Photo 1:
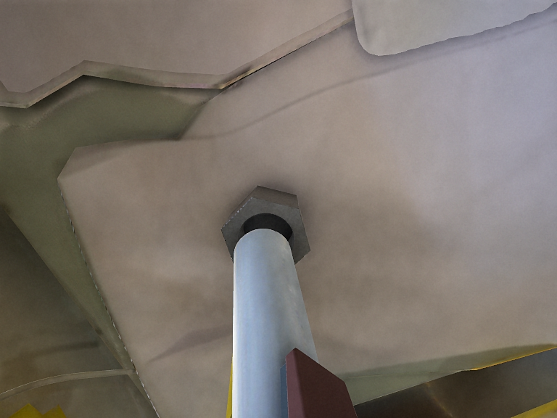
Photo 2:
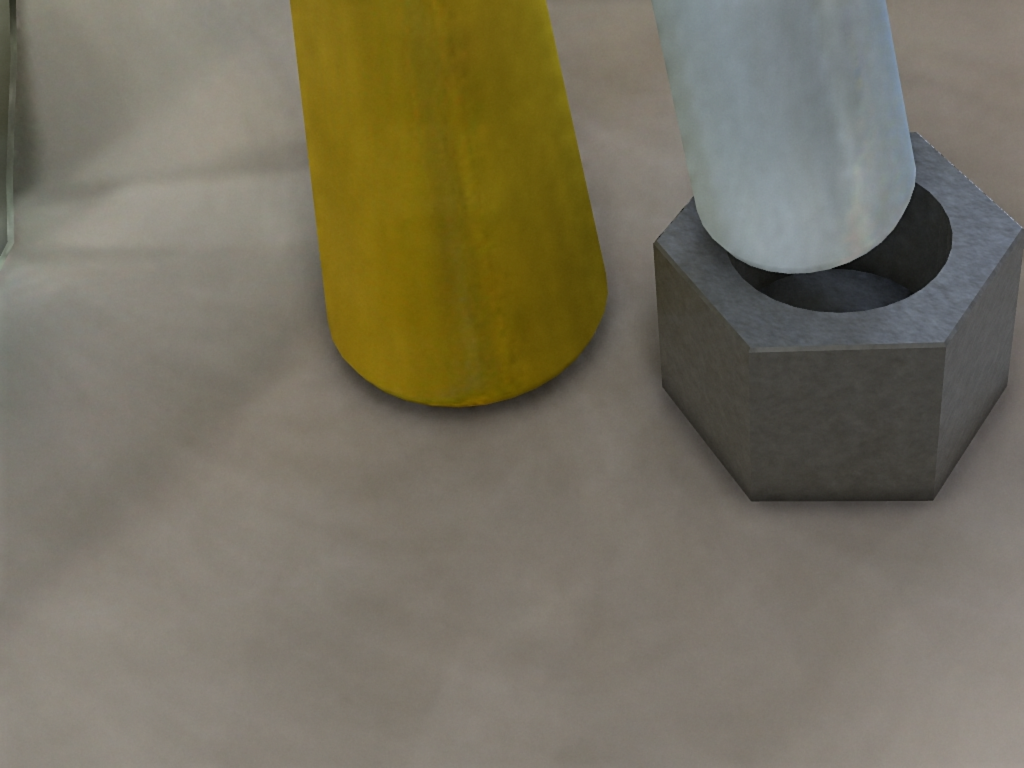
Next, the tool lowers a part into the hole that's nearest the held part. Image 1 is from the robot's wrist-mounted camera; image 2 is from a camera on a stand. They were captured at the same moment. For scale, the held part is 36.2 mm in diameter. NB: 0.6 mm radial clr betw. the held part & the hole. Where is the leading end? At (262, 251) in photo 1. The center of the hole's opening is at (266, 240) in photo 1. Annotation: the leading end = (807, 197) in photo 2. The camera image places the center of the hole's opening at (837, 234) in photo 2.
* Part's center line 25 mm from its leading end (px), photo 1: (265, 275)
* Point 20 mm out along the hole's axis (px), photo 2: (839, 140)
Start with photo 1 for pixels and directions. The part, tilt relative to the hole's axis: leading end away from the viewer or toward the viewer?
Toward
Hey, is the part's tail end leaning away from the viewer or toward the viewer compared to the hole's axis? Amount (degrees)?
5 degrees away
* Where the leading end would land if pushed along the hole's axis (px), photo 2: (806, 221)
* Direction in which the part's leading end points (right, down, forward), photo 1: [-0.12, -0.38, 0.92]
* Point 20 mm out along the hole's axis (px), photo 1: (263, 253)
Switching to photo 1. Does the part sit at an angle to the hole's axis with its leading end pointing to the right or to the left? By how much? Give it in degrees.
9 degrees left
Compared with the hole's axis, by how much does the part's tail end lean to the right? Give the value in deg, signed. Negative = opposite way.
9
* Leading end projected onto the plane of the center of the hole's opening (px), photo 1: (262, 248)
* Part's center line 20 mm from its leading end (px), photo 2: (790, 112)
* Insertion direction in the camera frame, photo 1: [0.02, -0.28, 0.96]
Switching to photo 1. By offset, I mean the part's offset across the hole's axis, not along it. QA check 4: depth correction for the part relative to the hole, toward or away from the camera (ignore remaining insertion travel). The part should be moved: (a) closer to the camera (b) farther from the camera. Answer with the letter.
a
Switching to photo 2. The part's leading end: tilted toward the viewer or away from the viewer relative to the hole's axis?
Away
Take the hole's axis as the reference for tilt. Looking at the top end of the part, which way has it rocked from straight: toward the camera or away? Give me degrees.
Toward the camera, 6°
